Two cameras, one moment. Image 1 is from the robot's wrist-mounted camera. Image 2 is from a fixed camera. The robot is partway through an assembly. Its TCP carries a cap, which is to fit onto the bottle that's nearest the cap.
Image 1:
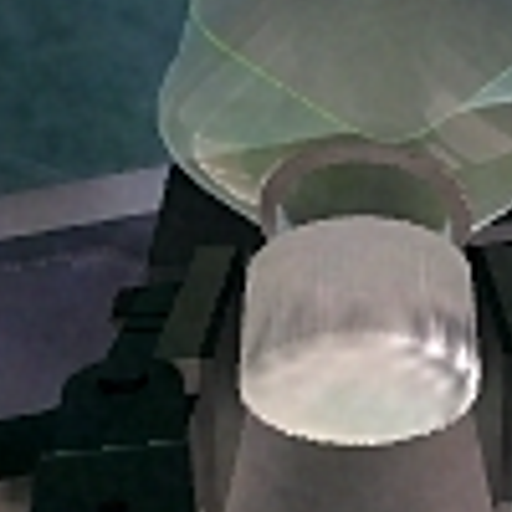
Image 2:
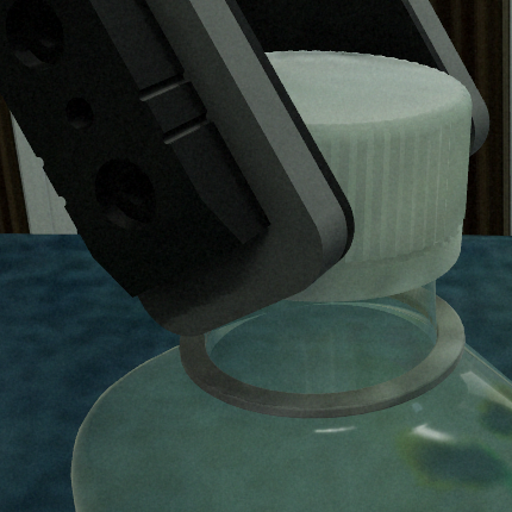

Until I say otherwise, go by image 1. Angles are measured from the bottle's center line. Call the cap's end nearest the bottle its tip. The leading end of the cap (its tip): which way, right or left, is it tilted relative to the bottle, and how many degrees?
Left, 3°
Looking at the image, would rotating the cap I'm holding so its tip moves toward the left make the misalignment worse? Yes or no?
Yes
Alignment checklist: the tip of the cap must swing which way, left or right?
right
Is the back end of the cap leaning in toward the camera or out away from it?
away
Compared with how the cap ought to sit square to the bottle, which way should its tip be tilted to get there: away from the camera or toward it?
Away from the camera
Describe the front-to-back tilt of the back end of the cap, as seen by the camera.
Leaning away from the camera
